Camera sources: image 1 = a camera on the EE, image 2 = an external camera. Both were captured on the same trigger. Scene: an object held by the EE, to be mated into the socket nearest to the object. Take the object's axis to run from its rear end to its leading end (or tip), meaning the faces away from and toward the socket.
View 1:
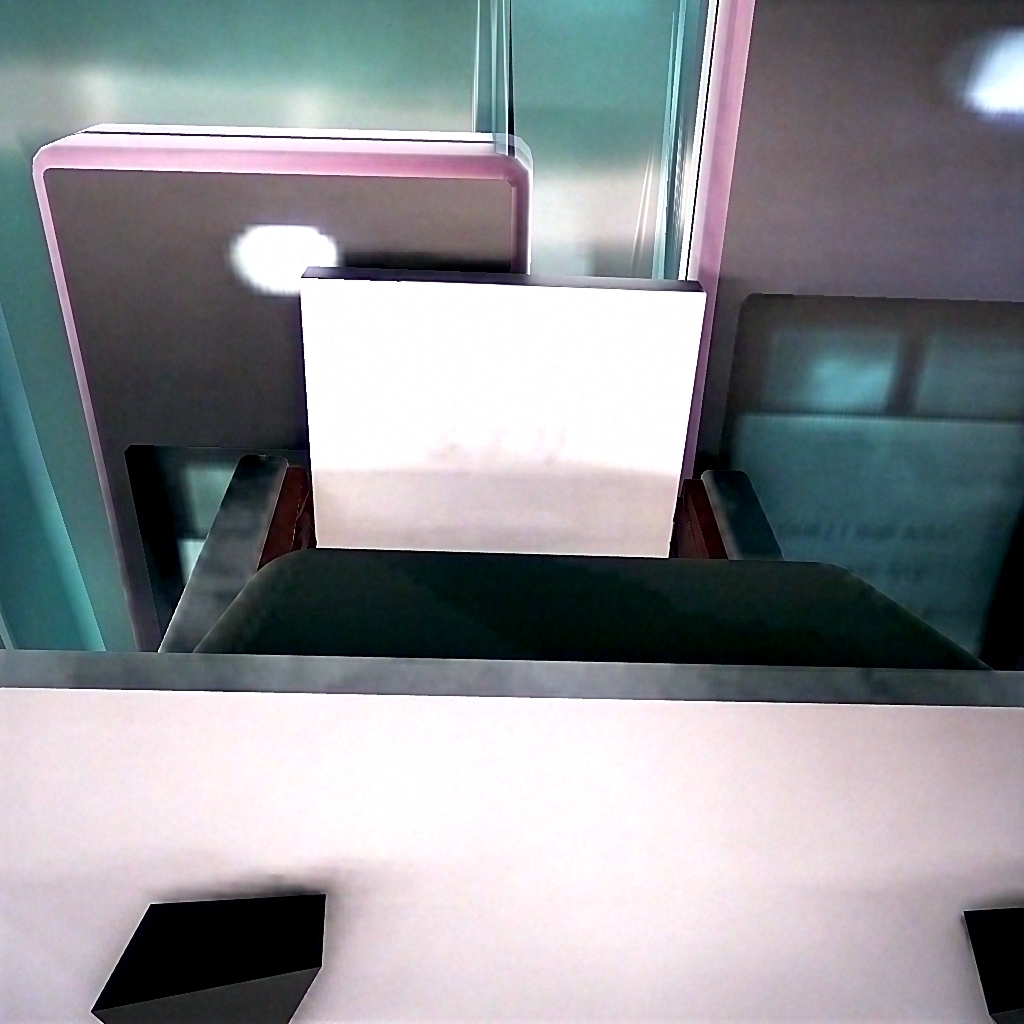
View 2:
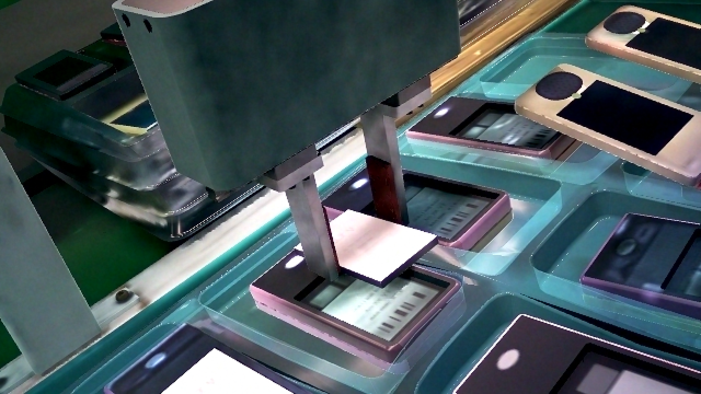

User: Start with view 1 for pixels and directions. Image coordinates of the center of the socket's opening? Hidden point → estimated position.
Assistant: (325, 674)

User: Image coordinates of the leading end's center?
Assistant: (492, 543)

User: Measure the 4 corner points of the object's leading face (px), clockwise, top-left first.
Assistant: (306, 264), (699, 279), (632, 752), (333, 747)

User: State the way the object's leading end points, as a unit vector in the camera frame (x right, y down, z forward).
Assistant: [-0.02, -0.49, 0.87]

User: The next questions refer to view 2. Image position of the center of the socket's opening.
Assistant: (369, 291)

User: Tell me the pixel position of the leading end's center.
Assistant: (365, 249)

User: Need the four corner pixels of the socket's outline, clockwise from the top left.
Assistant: (291, 298), (350, 248), (452, 283), (391, 343)

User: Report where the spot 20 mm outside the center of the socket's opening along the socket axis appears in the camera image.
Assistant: (357, 258)

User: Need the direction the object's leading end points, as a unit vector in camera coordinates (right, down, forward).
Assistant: [0.26, 0.85, 0.45]

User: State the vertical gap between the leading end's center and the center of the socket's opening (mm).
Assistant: 2.2 mm

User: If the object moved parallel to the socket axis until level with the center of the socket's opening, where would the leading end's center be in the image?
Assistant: (366, 252)

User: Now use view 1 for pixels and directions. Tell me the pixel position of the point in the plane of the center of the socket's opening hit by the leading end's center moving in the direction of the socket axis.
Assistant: (493, 534)

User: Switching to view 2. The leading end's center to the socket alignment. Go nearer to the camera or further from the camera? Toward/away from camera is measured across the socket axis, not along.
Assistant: Nearer

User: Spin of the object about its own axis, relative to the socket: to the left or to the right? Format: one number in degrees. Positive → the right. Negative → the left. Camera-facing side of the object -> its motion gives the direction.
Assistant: -1.3

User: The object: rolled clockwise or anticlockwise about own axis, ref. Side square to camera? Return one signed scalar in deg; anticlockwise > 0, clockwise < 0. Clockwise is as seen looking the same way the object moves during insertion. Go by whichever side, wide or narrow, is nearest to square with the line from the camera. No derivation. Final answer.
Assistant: 35.4

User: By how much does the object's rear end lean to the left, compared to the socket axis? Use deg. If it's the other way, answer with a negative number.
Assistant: -2.0

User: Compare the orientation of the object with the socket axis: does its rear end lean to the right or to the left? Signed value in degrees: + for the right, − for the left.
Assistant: 2.0

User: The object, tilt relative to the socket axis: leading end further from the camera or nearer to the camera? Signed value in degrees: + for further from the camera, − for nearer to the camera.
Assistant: -2.4

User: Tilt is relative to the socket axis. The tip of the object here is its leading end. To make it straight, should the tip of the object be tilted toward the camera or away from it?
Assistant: The tip should be tilted 2.4° away from the camera.

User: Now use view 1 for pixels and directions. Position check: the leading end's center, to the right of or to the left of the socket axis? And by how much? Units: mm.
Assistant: Right, 17.6 mm

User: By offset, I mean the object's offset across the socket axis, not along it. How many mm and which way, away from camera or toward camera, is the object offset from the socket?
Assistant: 27.4 mm toward the camera.
